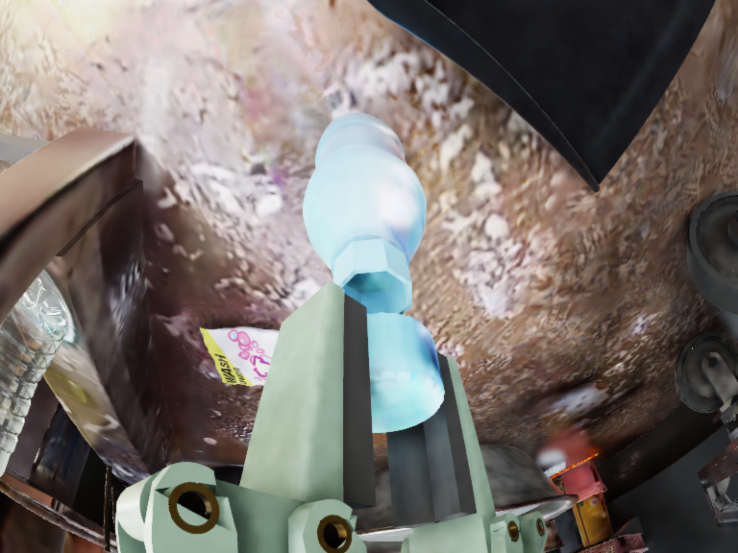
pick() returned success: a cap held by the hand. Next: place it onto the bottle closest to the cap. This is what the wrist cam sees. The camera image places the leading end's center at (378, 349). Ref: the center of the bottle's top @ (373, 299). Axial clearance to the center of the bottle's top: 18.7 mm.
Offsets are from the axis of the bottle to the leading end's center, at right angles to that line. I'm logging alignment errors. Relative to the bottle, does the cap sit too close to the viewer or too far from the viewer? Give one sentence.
It sits too far from the viewer.
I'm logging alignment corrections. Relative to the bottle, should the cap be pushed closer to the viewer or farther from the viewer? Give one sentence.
It should be pushed closer to the viewer.
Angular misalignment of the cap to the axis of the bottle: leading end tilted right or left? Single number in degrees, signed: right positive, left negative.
0
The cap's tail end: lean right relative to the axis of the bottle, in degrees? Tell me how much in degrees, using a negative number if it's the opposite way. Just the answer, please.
0
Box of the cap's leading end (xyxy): [323, 311, 433, 379]
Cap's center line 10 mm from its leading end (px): (381, 378)
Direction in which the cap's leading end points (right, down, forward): [-0.06, -0.64, 0.77]
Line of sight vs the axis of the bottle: 42 degrees
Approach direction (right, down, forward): [-0.06, -0.62, 0.78]
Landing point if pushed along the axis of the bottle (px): (374, 305)
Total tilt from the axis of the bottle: 1 degree
